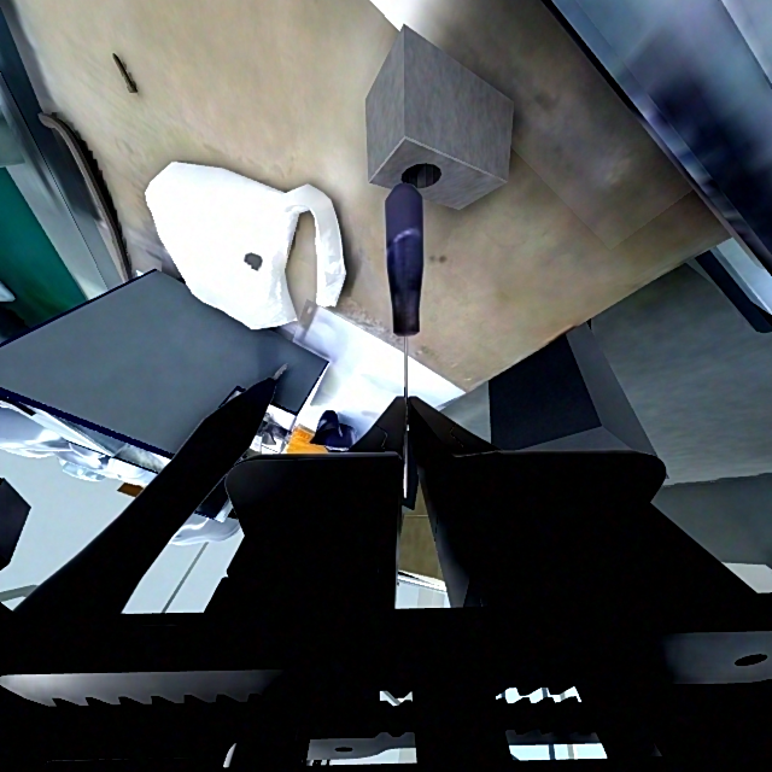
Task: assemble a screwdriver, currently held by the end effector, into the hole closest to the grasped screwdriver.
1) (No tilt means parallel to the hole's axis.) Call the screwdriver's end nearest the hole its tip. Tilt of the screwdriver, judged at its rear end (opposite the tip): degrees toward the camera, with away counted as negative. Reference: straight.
4°

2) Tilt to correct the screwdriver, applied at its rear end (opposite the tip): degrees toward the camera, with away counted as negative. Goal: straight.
-4°

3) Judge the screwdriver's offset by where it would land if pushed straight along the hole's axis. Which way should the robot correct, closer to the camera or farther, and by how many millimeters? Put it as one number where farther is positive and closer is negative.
+4.8 mm

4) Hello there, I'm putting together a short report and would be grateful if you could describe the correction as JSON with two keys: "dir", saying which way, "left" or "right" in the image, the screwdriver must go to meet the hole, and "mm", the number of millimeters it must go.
{"dir": "right", "mm": 7.0}
